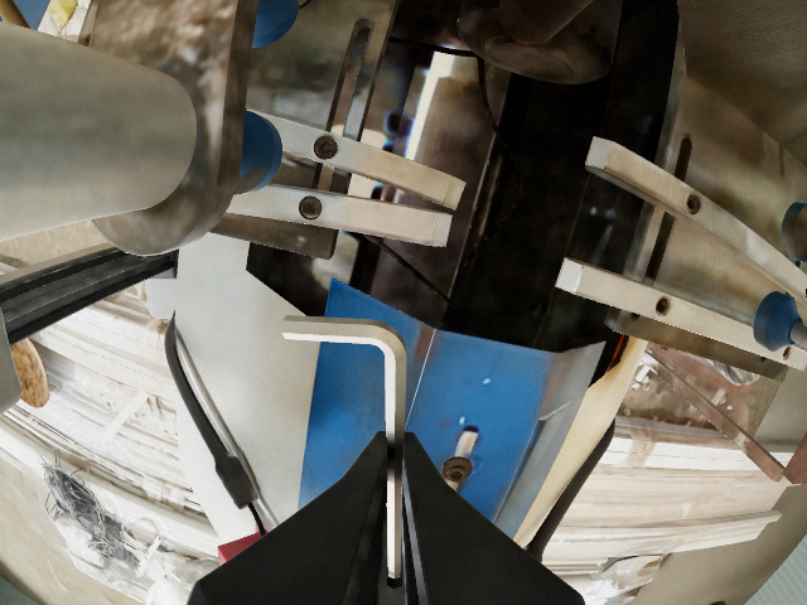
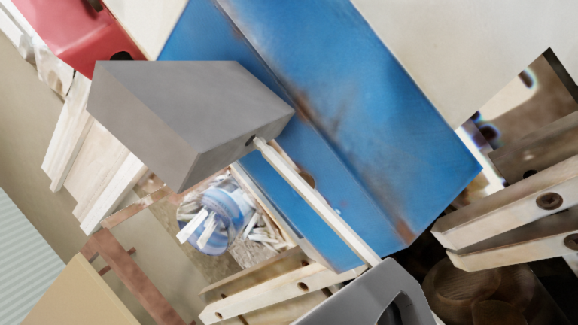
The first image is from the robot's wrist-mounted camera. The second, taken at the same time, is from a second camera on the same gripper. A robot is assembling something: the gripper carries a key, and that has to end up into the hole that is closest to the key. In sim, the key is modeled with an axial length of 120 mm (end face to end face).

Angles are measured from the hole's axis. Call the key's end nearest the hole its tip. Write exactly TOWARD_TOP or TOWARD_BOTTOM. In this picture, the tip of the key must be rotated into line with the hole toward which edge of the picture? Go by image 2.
TOWARD_BOTTOM
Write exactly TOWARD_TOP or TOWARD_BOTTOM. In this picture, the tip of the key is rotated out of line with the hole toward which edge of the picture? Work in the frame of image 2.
TOWARD_TOP
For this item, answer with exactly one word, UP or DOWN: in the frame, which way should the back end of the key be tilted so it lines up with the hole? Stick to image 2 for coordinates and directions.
UP
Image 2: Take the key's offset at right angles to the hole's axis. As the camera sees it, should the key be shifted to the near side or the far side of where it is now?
the near side
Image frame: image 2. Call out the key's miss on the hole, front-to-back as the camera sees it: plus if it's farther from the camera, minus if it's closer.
+2.8 mm
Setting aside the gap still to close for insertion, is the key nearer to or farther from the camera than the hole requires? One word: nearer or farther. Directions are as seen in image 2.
farther
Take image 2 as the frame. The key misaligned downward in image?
No
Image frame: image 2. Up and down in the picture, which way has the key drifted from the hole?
Up
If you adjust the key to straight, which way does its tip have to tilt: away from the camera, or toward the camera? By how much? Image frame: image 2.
Toward the camera, 7 degrees
